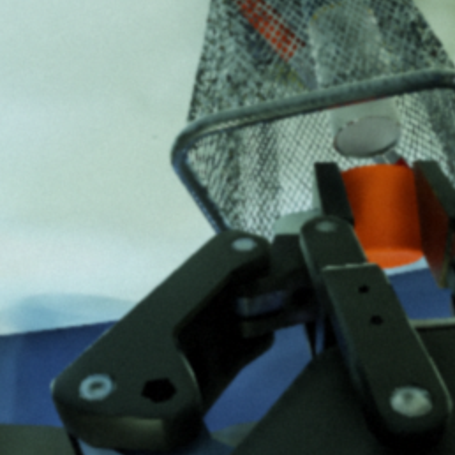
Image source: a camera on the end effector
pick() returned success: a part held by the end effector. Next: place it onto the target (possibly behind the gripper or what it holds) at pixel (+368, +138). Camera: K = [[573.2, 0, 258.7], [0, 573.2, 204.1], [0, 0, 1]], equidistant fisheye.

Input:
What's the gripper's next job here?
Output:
Swing the part's rear end 6° to the right and 11° nearer to the camera, pivoting on its leading end. Shift the part 2.0 mm to the right and 3.3 mm further from the camera. Then slide it straight on.

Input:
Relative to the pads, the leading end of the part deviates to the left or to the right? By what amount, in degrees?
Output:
0°
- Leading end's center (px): (371, 180)
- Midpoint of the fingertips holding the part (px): (373, 192)
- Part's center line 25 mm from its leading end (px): (379, 260)
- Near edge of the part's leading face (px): (366, 164)
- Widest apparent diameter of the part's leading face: 88 px
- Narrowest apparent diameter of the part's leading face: 30 px
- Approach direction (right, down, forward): [-0.07, -0.85, 0.51]
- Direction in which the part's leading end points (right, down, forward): [-0.03, -0.95, 0.32]
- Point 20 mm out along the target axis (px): (380, 190)
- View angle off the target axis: 54°

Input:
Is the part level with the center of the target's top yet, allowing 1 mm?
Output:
No
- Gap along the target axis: 17.9 mm
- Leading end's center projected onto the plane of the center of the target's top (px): (361, 134)
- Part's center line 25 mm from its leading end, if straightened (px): (386, 254)
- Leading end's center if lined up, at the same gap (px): (379, 184)
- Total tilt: 13°
